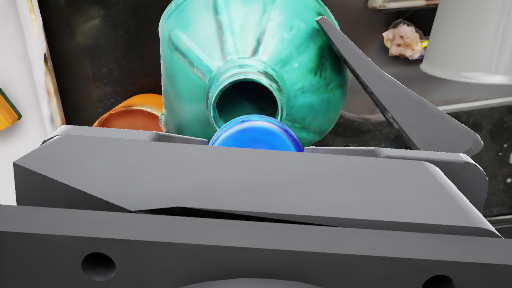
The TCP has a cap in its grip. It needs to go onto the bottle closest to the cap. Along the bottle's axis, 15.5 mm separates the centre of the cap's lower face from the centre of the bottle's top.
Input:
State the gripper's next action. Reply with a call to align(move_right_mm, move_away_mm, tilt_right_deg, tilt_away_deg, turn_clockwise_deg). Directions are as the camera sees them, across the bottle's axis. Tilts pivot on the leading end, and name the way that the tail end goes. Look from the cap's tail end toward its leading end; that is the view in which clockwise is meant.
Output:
align(-2.8, -14.5, -1, 17, 0)

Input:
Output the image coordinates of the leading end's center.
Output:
(254, 163)

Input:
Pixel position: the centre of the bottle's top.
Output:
(246, 112)

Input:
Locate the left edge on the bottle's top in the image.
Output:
(210, 112)

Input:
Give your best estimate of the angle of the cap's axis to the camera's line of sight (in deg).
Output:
6

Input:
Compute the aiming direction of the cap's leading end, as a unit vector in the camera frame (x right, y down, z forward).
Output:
[-0.03, -0.05, 1.00]

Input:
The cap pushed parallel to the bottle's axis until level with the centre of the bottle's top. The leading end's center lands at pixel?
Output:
(254, 148)

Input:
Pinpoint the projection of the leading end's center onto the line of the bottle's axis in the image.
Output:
(246, 125)
